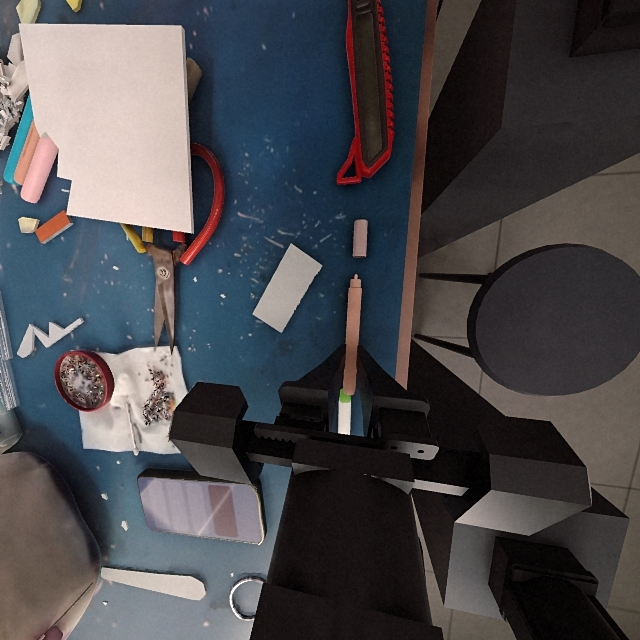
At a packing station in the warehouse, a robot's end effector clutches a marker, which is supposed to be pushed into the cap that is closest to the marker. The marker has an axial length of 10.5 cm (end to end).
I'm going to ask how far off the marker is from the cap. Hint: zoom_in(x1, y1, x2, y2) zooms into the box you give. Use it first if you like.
zoom_in(310, 220, 410, 320)
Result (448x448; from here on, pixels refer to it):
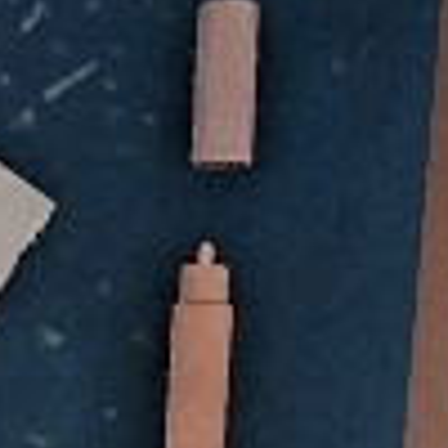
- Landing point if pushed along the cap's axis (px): x=209, y=163
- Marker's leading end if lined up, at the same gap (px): x=217, y=243
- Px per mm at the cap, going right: 5.3
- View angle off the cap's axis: 82 degrees
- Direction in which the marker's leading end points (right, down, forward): [0.05, -1.00, -0.04]
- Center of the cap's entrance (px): x=221, y=165
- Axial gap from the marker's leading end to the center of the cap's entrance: 15 mm
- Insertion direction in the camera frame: [0.02, -0.99, -0.15]
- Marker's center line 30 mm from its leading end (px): x=197, y=398
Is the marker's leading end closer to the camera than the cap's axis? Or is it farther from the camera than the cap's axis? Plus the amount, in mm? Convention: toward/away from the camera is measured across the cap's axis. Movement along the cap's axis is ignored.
Can't tell exactly from this view: probably between 16 mm closer and 7 mm farther. I'd look again from closer, or from another side.
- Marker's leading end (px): x=206, y=243
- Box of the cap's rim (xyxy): [195, 161, 246, 169]
